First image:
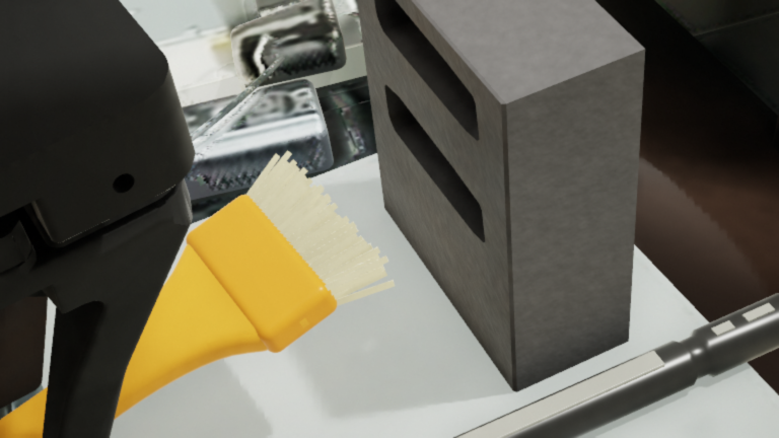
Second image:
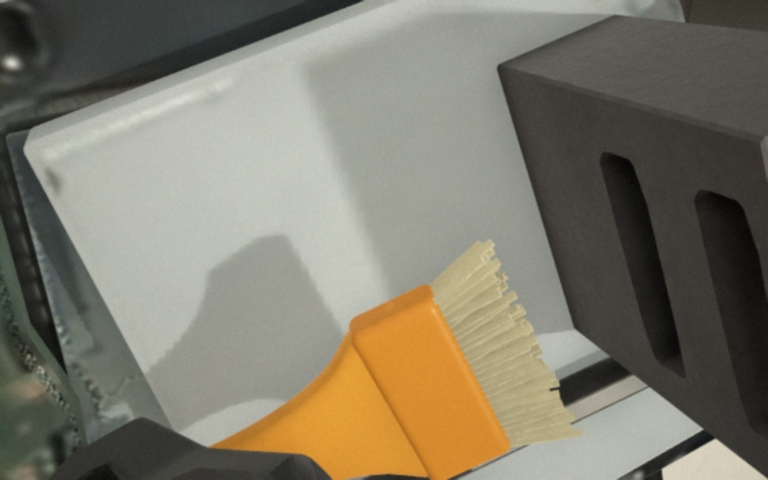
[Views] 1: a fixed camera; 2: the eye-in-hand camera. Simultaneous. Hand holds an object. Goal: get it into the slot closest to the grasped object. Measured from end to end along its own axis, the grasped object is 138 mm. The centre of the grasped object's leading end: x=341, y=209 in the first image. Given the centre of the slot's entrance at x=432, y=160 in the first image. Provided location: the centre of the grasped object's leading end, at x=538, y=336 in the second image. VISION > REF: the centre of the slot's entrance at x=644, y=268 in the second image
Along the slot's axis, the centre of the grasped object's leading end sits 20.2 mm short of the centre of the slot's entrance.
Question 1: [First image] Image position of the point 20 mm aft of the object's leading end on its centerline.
x=253, y=275
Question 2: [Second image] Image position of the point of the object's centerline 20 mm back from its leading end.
x=423, y=389
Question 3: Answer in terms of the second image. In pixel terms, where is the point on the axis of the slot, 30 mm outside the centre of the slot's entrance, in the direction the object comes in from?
x=478, y=348
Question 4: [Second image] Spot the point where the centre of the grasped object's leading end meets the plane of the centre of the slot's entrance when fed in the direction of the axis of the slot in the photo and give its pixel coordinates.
x=648, y=283
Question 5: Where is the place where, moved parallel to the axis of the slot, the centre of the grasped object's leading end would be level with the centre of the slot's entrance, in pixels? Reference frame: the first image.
x=439, y=170
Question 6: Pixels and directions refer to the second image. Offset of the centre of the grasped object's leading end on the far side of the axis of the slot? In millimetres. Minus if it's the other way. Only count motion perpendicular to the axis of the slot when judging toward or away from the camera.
2
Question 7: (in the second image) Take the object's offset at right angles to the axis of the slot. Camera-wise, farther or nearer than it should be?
Farther
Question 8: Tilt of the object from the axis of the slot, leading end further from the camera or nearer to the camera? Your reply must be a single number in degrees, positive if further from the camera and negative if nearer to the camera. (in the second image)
-15
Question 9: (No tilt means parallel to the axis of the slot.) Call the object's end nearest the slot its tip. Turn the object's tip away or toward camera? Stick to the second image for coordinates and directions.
away
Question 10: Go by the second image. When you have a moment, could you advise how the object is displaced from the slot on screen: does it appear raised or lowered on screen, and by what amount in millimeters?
Lowered, 2 mm
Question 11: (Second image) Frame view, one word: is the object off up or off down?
down
